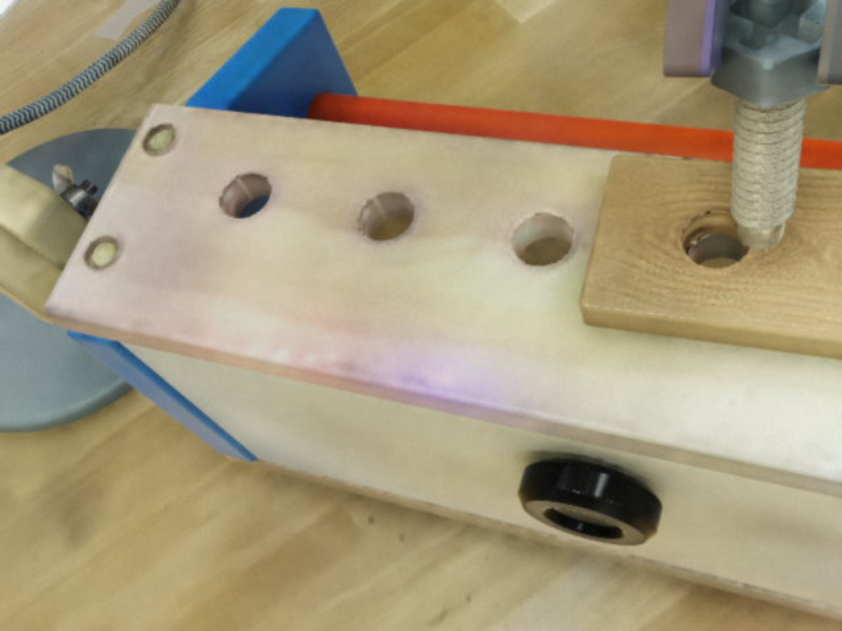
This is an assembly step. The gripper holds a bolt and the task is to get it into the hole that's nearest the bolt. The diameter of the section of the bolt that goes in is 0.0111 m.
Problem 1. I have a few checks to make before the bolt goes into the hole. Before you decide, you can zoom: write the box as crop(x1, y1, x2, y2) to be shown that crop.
crop(522, 30, 842, 350)
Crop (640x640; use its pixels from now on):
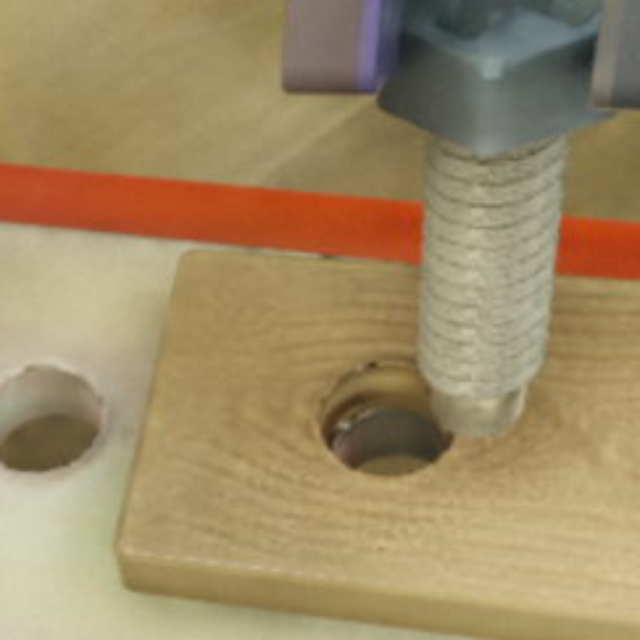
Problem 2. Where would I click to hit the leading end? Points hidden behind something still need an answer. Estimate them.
(476, 408)
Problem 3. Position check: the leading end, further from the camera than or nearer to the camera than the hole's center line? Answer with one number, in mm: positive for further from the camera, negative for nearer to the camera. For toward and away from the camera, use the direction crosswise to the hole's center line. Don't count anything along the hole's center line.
-4
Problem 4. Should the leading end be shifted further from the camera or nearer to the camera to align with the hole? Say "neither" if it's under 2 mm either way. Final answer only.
further
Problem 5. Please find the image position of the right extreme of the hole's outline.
(457, 421)
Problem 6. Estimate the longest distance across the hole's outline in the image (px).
137
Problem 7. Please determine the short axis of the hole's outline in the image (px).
111
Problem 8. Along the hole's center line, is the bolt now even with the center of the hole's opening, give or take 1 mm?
no
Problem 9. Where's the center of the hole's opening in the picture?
(387, 418)
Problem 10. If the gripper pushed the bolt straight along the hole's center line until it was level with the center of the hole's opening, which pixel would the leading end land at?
(471, 452)
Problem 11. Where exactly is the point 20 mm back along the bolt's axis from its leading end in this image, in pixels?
(486, 263)
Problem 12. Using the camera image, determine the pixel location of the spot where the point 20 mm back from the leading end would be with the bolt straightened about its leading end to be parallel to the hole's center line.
(489, 288)
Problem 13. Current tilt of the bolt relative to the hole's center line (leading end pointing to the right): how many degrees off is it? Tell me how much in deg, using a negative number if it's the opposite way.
+1
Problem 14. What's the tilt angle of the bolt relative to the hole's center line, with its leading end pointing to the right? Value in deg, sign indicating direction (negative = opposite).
+1
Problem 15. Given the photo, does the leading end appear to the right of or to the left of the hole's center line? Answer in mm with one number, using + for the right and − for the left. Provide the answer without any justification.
+8
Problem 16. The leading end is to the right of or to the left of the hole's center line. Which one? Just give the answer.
right
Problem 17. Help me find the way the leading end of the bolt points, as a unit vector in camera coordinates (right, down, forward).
[0.24, 0.58, 0.78]
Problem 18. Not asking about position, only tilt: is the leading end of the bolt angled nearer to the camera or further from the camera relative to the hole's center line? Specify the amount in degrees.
8° nearer
